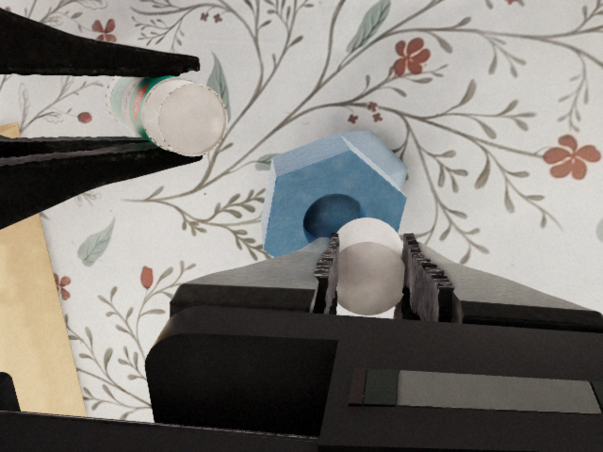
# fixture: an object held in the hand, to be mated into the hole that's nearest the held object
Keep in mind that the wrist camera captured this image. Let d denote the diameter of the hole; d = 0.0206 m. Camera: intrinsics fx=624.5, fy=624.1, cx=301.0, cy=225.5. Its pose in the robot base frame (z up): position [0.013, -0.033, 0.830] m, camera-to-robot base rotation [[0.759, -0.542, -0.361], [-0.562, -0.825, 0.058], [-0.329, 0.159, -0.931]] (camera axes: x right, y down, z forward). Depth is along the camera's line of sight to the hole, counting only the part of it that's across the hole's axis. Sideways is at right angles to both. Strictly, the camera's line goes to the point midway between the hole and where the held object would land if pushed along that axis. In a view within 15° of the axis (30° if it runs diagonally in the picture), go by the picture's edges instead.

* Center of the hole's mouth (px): (335, 224)
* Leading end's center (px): (366, 251)
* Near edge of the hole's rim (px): (322, 196)
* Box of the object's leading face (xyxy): [331, 217, 402, 284]
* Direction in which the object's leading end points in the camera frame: [0.09, -0.30, 0.95]
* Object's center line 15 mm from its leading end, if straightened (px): (377, 274)
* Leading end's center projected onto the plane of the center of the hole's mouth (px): (349, 217)
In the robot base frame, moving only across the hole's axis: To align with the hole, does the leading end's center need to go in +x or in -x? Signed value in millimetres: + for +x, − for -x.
-4.8
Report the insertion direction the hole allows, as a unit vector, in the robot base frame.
[-0.22, 0.39, -0.89]
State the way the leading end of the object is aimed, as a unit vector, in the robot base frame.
[-0.11, 0.25, -0.96]
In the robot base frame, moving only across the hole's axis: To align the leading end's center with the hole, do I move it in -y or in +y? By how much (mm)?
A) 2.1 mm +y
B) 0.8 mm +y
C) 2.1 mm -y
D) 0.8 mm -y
B
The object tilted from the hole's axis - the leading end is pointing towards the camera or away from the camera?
Away
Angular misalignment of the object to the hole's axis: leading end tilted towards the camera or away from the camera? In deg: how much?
7.3 deg away
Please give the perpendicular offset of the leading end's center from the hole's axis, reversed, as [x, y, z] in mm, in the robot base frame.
[-4.8, 0.8, 1.6]
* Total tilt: 11.0 deg
